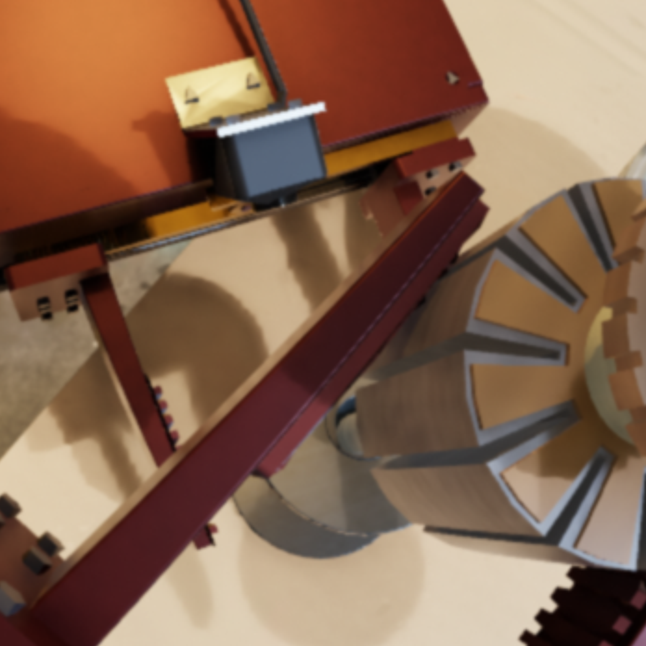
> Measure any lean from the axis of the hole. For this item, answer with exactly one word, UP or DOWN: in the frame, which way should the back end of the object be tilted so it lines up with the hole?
UP
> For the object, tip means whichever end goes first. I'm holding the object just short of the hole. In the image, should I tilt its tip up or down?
Down
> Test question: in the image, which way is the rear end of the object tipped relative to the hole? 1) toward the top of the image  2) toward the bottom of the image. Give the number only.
2
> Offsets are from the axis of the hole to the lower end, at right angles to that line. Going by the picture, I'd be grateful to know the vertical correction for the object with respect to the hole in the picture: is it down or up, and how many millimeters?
Up, 3.9 mm
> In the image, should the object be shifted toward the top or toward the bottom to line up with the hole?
Toward the top
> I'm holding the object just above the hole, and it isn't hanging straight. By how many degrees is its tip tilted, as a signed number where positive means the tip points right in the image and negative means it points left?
-4.0°
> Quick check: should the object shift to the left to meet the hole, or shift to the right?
It should shift to the right.
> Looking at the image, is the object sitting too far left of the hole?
Yes
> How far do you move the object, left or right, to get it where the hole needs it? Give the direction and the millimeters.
2.6 mm right
